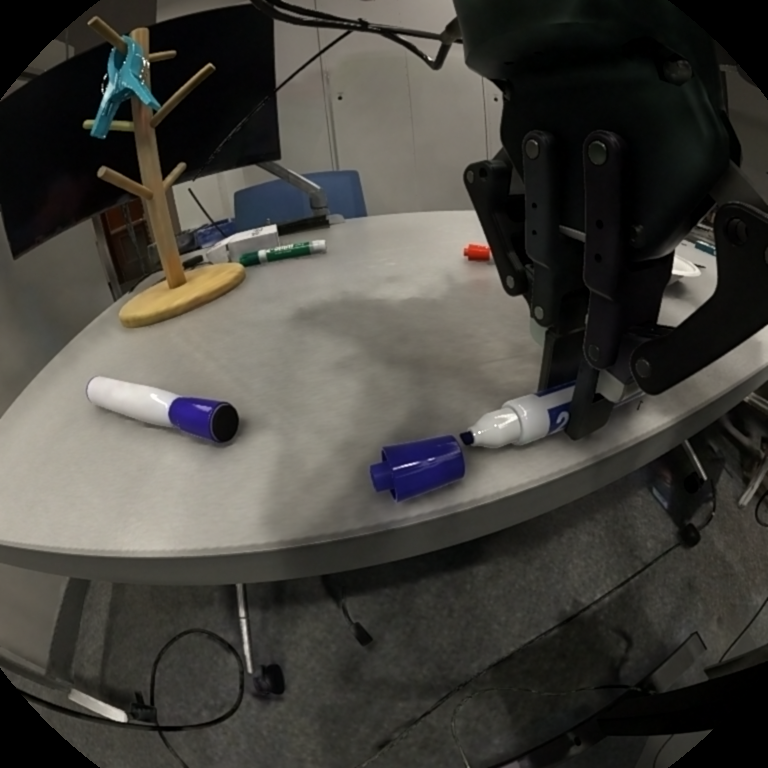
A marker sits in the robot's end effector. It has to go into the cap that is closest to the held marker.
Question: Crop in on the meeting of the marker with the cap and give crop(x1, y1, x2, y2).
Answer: crop(400, 380, 540, 520)
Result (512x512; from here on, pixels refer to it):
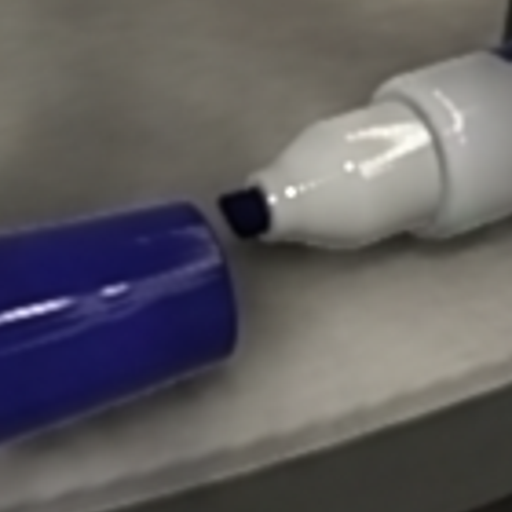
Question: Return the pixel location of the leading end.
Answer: [218, 217]
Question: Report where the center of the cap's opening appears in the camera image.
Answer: [202, 280]
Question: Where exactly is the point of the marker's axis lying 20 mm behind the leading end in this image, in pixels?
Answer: [394, 162]
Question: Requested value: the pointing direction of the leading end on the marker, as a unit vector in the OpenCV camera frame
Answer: [-0.96, 0.22, -0.17]
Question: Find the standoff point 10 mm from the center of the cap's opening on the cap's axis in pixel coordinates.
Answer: [299, 250]
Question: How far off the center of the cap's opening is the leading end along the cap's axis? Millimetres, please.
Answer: 4.6 mm
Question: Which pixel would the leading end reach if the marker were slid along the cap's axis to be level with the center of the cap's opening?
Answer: [174, 229]
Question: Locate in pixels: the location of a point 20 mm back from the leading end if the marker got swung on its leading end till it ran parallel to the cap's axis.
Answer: [395, 164]
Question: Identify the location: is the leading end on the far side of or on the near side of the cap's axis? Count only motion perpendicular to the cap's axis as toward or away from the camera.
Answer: Far side
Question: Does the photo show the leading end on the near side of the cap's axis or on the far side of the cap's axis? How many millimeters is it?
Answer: 4.0 mm to the far side
